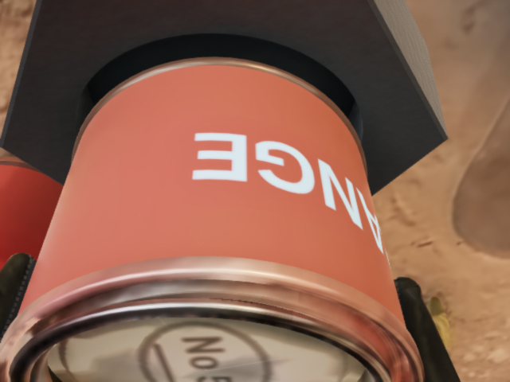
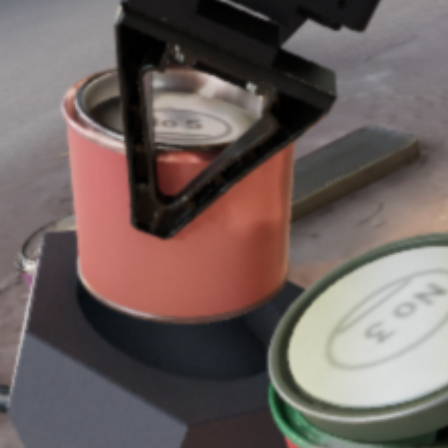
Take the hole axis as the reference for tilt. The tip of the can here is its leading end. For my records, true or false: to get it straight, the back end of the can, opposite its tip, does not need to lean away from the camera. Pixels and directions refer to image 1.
False

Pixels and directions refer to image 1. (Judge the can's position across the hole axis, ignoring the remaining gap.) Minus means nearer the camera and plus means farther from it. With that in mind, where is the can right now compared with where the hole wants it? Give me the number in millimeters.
-5.6 mm

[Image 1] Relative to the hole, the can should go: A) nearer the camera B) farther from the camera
B
